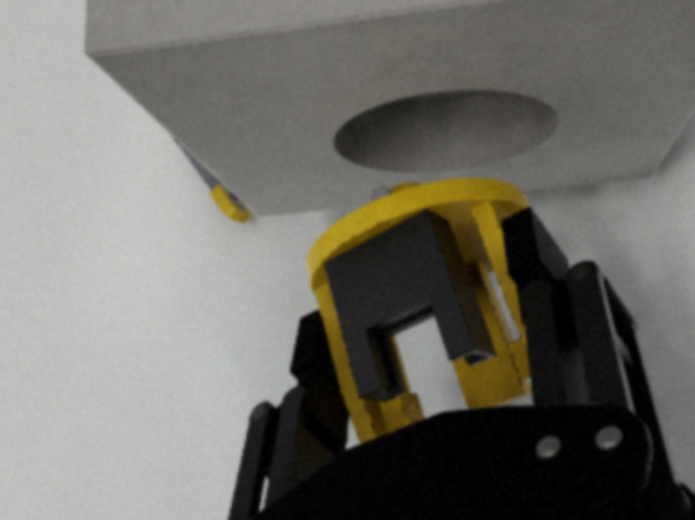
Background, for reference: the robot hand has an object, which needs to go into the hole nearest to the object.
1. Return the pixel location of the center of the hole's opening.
(444, 136)
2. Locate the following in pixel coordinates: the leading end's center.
(401, 194)
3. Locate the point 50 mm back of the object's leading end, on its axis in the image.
(460, 369)
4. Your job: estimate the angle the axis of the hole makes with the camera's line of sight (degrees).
69°
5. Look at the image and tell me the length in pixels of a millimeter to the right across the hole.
3.6
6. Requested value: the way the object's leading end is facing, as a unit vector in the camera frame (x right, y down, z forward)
[-0.23, -0.85, 0.47]
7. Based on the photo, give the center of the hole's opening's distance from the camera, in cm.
22.4 cm
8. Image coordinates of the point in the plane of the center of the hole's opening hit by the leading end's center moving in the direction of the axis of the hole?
(397, 136)
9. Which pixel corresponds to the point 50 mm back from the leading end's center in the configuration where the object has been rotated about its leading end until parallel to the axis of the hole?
(416, 383)
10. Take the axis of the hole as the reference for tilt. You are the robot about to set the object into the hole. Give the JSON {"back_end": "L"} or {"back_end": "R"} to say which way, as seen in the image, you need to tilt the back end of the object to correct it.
{"back_end": "L"}
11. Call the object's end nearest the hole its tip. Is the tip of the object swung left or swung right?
It's swung left.
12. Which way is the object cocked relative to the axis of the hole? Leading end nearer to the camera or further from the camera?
Further
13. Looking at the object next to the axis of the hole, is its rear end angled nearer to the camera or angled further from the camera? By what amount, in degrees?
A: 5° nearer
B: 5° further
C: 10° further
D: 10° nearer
D
